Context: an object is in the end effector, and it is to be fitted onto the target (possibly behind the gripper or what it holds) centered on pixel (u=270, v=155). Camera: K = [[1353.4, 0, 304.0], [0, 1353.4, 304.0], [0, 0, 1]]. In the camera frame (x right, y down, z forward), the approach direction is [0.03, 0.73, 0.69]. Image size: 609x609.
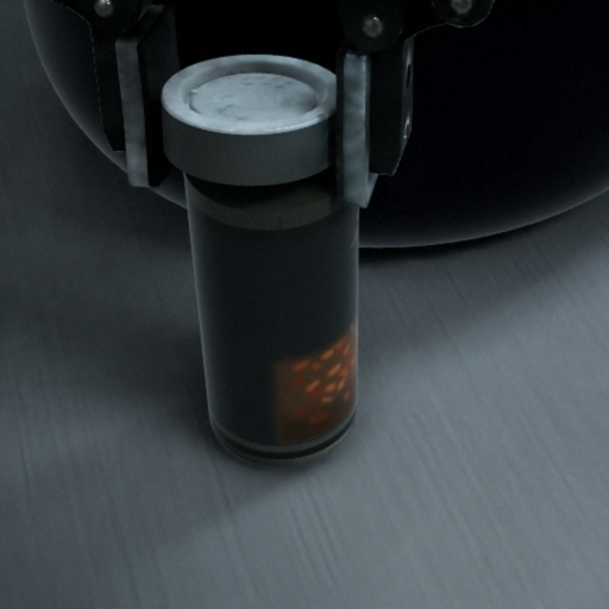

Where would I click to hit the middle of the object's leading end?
(254, 143)
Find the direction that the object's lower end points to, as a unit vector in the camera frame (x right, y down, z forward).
[0.00, 0.84, 0.55]
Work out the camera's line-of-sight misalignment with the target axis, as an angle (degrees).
53
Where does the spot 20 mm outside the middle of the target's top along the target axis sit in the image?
(265, 82)
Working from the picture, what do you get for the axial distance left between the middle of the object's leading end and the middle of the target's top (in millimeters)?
5.4
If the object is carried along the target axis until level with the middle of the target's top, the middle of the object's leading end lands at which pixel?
(255, 162)
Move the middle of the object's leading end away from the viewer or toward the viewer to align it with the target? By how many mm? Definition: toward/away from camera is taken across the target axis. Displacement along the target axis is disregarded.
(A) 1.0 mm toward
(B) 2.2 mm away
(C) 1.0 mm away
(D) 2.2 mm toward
B
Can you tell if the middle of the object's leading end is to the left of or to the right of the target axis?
Left
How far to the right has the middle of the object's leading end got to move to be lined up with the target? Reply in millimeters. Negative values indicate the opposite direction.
3.6
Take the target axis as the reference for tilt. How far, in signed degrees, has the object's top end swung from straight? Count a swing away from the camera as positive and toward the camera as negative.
+10°
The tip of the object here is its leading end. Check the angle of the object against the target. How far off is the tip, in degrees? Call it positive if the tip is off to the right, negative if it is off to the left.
-3°
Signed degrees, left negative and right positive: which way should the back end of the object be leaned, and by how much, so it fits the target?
-3°
